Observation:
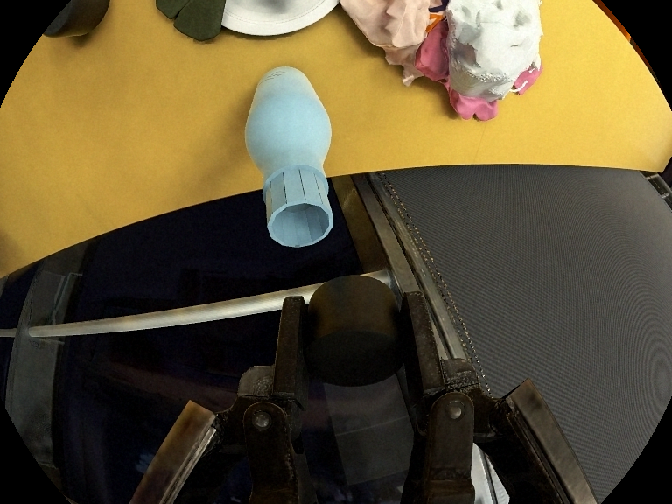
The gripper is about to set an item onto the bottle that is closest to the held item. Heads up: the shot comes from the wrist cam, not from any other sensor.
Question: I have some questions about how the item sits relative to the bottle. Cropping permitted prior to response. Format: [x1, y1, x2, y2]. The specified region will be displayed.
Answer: [190, 150, 440, 400]
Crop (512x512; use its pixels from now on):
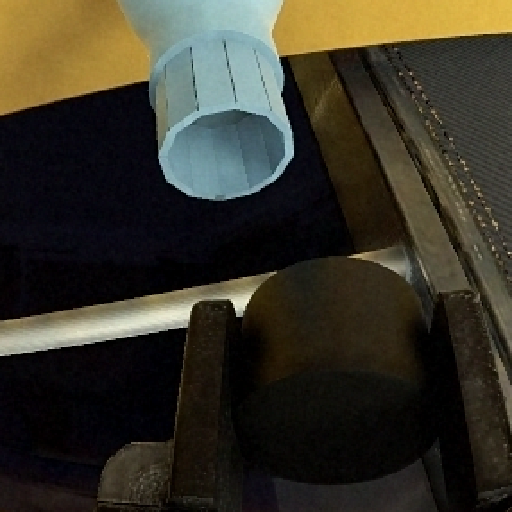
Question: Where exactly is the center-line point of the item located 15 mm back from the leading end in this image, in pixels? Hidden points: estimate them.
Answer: (336, 384)
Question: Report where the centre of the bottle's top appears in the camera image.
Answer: (227, 155)
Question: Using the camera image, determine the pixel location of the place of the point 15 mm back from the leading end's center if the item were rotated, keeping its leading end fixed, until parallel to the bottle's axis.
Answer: (352, 396)
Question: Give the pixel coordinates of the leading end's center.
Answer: (333, 329)
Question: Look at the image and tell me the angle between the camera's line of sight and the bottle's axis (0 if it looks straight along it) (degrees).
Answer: 46°
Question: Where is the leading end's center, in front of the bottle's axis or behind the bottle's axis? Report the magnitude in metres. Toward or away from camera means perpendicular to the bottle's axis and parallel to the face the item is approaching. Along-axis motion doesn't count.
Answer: behind, 0.0127 m
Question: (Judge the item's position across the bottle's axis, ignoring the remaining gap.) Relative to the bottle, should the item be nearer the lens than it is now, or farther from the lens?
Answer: Nearer
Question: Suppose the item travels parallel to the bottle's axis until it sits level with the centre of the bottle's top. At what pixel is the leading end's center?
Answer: (290, 177)
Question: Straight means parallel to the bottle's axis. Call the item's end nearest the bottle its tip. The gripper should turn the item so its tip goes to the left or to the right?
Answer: So the tip goes to the left.
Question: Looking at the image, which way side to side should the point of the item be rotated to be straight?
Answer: Left
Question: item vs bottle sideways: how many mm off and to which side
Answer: 13.7 mm, right
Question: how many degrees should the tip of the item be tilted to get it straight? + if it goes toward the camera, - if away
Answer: +23°
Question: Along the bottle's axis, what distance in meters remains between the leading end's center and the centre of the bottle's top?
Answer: 0.0422 m
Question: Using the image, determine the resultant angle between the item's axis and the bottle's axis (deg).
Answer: 25°
